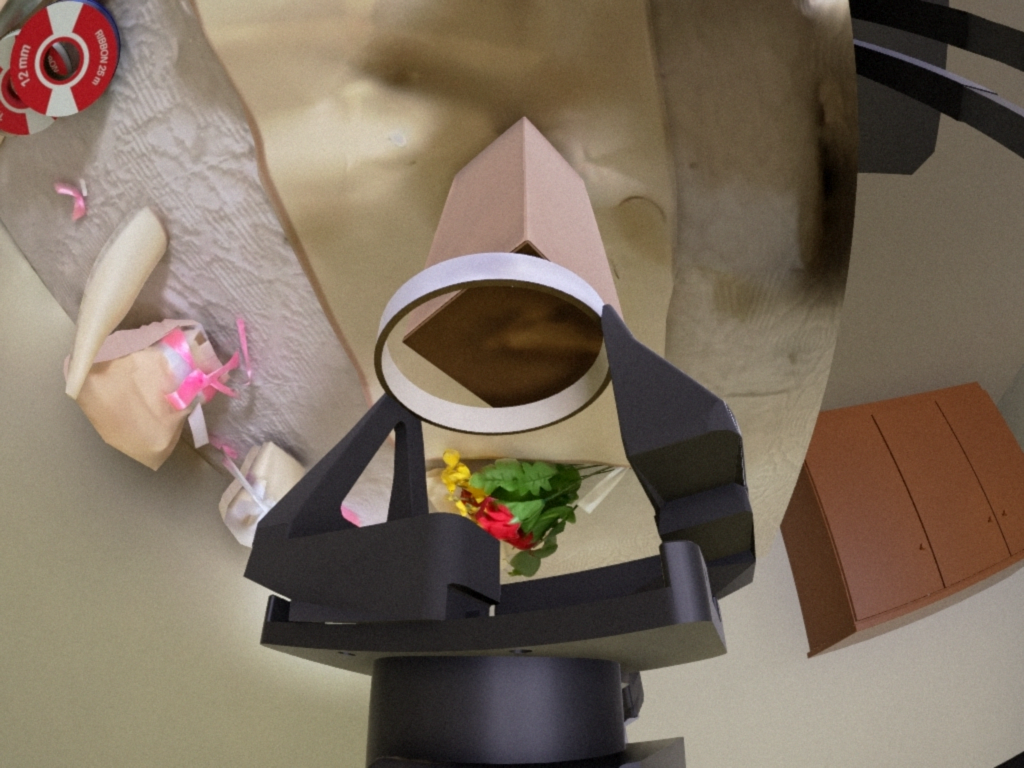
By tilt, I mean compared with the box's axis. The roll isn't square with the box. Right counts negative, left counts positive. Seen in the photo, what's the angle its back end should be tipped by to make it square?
4°
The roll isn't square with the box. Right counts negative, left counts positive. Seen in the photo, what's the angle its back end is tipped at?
-4°
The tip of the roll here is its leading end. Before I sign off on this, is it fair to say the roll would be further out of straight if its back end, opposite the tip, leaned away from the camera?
Yes
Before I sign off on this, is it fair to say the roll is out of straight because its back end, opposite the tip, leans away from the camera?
Yes
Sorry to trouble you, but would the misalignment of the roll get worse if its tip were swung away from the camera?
No
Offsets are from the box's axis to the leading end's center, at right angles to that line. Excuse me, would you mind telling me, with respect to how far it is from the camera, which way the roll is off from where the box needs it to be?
Too near the camera
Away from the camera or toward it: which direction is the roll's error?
Toward the camera.
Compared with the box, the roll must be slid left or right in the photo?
Right
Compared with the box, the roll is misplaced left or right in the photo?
Left
